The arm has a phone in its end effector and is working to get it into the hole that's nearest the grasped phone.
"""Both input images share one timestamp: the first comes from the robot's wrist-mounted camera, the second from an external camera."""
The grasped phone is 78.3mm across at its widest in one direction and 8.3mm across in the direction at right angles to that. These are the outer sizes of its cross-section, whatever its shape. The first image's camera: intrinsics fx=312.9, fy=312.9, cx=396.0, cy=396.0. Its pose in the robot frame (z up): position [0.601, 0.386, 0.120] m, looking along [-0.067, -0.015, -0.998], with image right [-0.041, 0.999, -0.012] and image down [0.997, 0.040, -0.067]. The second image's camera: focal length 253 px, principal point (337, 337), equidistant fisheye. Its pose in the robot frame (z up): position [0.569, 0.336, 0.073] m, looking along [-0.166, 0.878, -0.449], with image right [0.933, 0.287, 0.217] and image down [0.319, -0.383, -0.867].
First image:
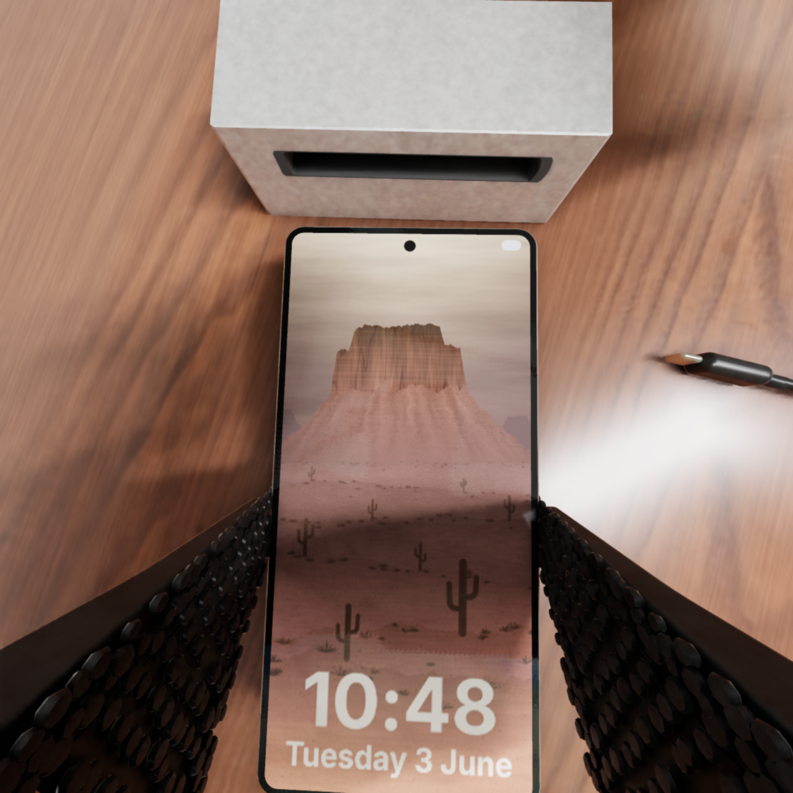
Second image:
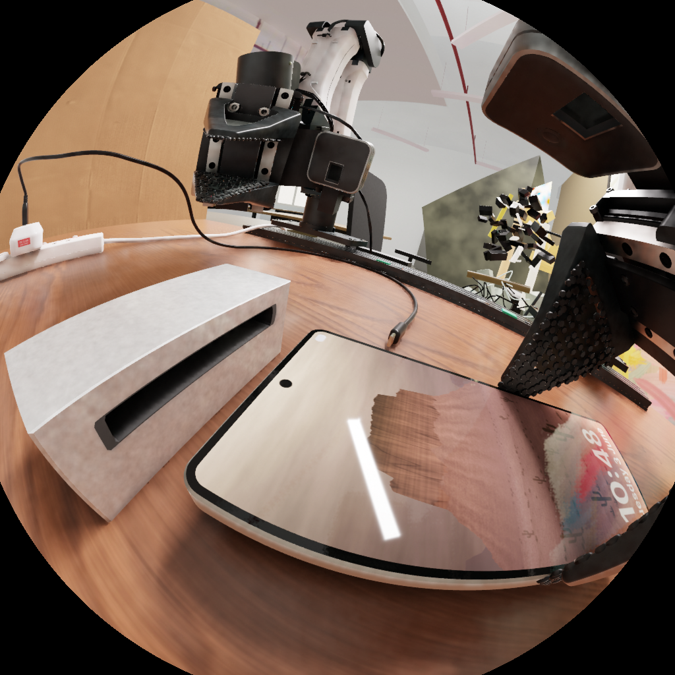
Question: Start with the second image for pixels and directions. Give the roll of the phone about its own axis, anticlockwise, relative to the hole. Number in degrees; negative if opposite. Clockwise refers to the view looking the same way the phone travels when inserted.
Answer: 0

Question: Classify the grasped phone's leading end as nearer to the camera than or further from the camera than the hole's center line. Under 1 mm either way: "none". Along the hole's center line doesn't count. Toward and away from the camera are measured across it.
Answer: Further

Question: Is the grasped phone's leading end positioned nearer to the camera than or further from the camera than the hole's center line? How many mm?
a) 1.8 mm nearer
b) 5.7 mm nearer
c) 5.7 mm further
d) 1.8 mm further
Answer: d

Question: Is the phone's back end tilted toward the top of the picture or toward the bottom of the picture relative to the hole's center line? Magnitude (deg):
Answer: Up, 1°

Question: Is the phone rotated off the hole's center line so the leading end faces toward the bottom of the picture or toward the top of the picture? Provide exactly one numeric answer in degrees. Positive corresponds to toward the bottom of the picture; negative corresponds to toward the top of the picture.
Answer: 1

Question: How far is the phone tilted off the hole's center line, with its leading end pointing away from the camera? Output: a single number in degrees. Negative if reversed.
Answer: 0

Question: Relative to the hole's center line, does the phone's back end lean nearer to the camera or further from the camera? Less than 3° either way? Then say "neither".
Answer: neither
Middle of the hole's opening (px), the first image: (412, 167)
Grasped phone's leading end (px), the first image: (410, 233)
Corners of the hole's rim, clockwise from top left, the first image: (282, 151), (543, 158), (530, 181), (293, 175)
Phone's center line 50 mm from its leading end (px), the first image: (406, 389)
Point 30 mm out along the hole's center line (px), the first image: (408, 259)
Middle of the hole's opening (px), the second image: (210, 355)
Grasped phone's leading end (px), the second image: (264, 386)
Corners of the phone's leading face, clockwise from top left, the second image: (312, 327), (309, 345), (186, 488), (176, 469)
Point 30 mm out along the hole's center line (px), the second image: (294, 393)
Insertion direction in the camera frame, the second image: [-0.93, -0.32, 0.17]
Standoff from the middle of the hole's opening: 20.4 mm
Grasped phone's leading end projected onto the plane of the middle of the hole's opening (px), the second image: (211, 361)
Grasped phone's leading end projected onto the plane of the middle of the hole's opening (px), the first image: (412, 172)

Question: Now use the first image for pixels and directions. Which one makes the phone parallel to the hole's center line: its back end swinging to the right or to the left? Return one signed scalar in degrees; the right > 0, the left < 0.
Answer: -1

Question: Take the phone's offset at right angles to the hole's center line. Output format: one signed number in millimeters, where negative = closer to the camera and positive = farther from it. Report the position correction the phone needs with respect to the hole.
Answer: -2.3

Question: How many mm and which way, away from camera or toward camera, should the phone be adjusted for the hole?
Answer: 2.3 mm toward the camera.

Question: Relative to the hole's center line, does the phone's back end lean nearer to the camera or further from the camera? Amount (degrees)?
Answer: 0°
